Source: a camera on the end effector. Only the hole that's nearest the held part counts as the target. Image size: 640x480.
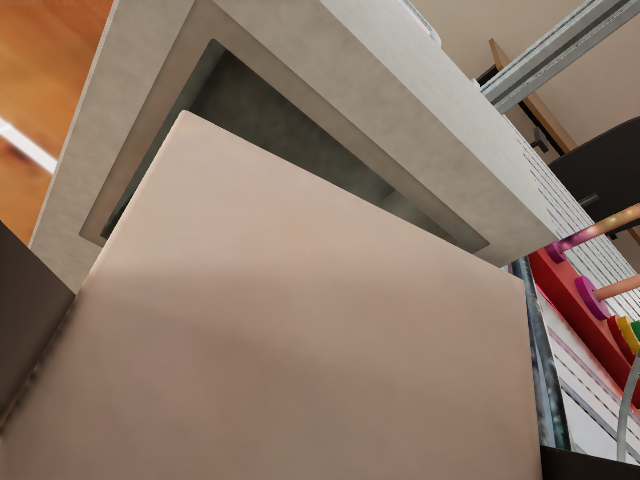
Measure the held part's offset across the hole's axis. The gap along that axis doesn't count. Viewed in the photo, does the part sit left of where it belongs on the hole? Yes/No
No
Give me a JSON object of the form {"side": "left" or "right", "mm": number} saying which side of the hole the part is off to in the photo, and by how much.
{"side": "right", "mm": 8.9}
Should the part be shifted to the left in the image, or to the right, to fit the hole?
It should be shifted to the left.
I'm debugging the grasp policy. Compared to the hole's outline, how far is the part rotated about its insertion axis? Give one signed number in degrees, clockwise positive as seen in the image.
-10°
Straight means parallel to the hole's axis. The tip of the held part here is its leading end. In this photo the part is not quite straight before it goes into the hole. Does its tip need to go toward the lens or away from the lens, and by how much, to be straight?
Away from the lens, 13°
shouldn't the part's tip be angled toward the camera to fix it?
no
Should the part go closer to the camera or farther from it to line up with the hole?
Farther
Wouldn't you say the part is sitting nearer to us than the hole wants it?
Yes
